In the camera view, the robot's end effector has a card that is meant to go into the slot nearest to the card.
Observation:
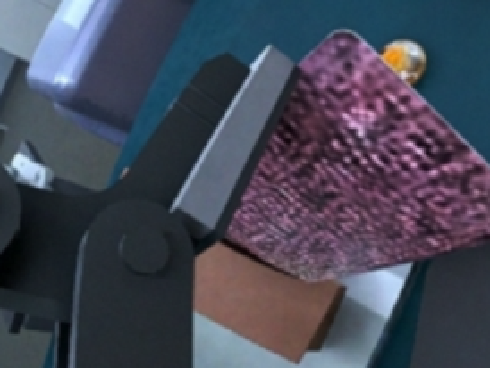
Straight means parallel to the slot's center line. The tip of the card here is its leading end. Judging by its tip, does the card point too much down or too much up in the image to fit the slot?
down
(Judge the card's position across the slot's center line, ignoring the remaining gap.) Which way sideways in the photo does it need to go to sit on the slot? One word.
left
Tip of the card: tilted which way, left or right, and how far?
23.9° to the left
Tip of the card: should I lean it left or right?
Right.
